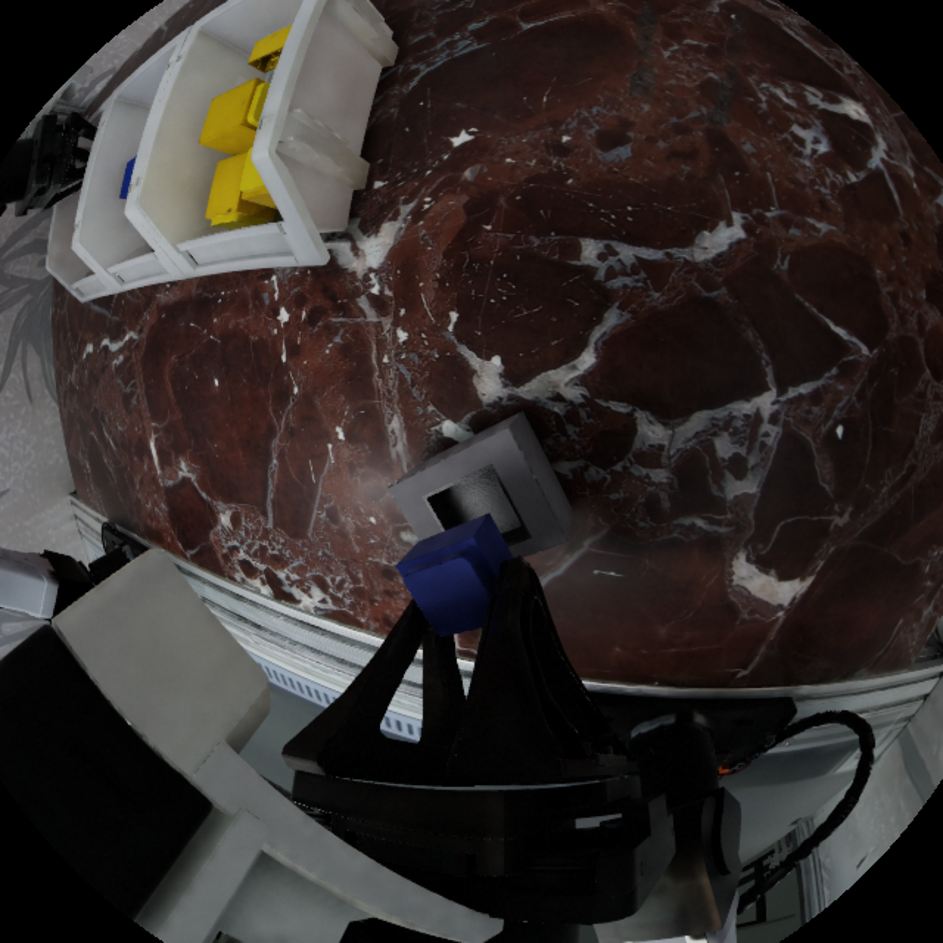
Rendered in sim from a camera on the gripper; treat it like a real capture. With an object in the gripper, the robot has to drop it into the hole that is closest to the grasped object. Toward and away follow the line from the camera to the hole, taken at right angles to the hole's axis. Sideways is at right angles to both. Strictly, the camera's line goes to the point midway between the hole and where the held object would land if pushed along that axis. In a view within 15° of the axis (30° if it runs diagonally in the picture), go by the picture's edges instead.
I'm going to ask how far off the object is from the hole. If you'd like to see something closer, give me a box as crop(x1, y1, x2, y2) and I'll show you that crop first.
crop(350, 440, 550, 640)
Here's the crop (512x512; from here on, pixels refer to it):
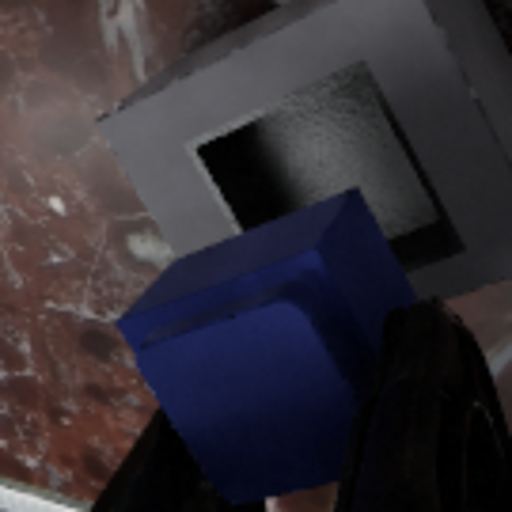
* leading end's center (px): (314, 318)
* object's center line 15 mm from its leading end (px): (280, 373)
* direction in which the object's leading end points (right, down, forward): [0.29, -0.28, 0.91]
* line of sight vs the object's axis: 35°
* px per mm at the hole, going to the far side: 5.2
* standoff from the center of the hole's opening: 27.7 mm
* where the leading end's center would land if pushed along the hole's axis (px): (359, 233)
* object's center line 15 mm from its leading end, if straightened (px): (282, 376)
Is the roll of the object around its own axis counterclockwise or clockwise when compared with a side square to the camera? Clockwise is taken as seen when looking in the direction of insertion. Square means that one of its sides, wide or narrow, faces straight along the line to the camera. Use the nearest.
clockwise
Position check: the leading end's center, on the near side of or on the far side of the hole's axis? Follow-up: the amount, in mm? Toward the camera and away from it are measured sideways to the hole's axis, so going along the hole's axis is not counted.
2.5 mm to the far side
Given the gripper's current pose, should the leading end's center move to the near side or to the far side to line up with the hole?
near side
